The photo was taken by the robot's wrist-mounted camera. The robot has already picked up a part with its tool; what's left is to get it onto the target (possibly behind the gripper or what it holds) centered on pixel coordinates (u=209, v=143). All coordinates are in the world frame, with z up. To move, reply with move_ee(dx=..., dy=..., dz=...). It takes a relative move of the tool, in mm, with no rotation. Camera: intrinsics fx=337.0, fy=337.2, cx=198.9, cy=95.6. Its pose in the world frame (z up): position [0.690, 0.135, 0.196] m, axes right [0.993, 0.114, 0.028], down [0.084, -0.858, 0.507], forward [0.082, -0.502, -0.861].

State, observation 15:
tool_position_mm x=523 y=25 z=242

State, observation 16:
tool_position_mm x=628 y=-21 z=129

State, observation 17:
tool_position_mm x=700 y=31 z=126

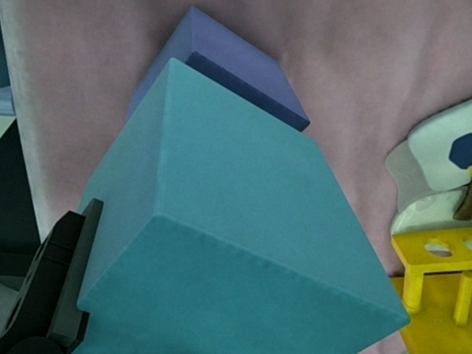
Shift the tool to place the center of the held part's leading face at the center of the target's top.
move_ee(dx=6, dy=-4, dz=-18)
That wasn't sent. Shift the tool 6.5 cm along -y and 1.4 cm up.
move_ee(dx=0, dy=-65, dz=14)
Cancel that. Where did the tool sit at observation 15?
x=523 y=25 z=242
